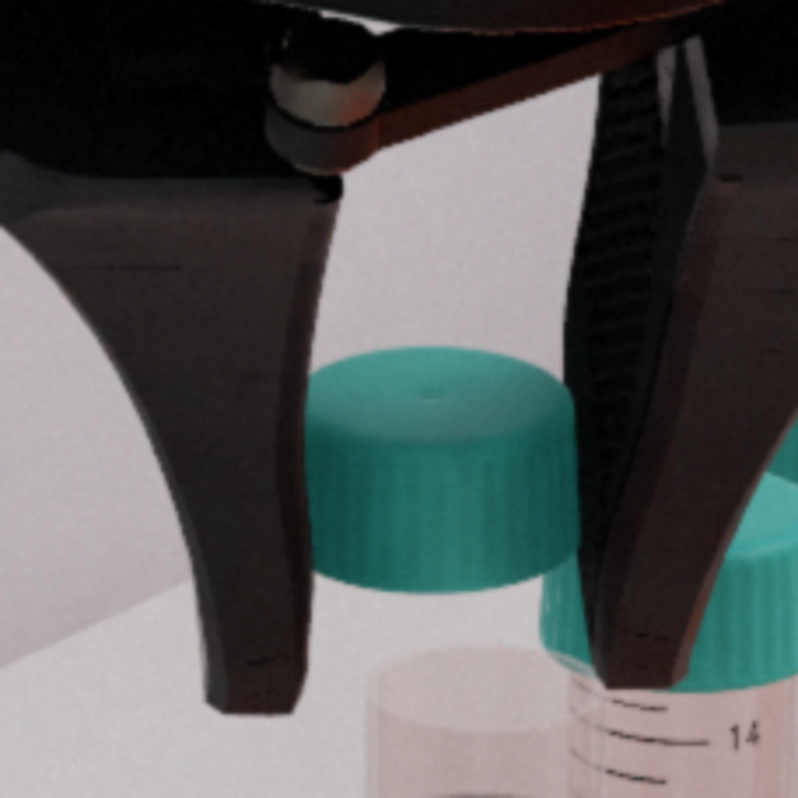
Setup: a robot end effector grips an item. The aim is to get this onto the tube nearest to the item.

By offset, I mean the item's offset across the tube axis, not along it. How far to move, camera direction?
7.4 mm toward the camera.
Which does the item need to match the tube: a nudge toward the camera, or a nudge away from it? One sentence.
It needs a nudge toward the camera.
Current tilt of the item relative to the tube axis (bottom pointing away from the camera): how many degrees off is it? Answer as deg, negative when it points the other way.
2
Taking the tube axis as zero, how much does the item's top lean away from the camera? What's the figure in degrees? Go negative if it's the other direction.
-2
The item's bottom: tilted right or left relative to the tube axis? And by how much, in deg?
Right, 1 degree
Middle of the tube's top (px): (485, 686)
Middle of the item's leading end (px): (430, 535)
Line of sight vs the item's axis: 67 degrees
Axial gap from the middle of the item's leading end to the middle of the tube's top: 8.3 mm
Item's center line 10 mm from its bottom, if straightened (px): (432, 401)
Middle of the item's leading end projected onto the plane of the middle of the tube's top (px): (429, 646)
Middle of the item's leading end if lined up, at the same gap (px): (487, 574)
